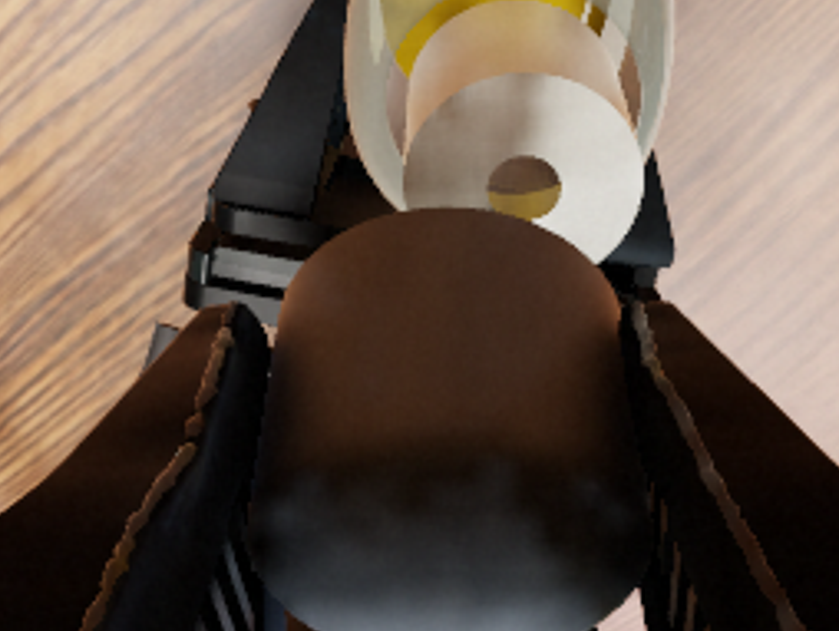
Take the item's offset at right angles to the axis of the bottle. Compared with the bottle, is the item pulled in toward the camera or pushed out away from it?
Pushed out

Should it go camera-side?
Yes.

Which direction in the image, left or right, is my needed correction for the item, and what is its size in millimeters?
Right, 8.0 mm

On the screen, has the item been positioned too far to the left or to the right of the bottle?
It has been positioned too far to the left.

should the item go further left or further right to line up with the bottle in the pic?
further right

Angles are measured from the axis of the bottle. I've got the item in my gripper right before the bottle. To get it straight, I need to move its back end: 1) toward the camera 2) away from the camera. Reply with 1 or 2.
1
